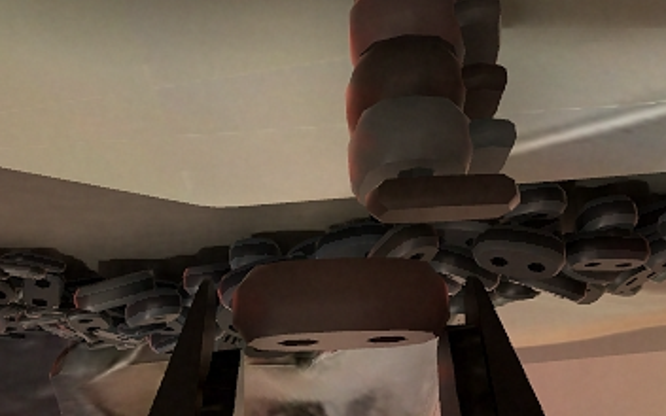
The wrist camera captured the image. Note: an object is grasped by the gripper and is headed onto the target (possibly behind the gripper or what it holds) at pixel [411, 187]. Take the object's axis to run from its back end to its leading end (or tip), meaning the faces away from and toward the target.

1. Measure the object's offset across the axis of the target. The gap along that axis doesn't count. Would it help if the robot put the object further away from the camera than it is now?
Yes

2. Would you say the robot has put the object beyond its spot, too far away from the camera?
No
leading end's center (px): (340, 271)
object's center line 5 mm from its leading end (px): (342, 319)
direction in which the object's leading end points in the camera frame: [-0.05, -0.93, 0.36]
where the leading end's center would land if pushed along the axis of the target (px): (334, 176)
